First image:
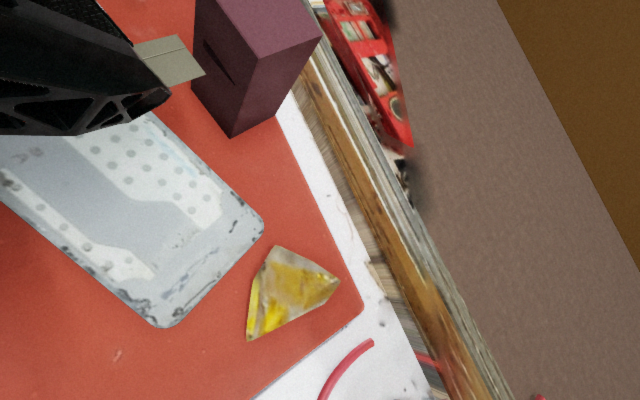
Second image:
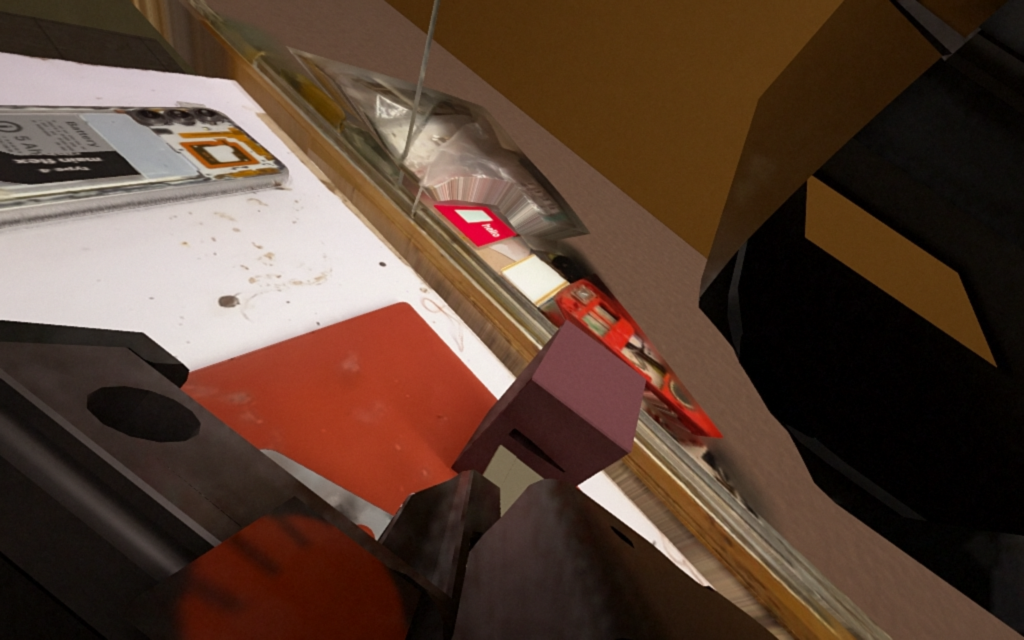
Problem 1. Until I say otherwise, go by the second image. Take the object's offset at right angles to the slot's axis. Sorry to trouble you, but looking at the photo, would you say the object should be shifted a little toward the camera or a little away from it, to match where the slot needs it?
away
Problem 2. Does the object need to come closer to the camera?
No.
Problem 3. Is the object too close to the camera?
Yes.
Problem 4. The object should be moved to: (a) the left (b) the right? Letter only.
b
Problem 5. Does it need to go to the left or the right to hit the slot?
right
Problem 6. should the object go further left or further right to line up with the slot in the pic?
further right
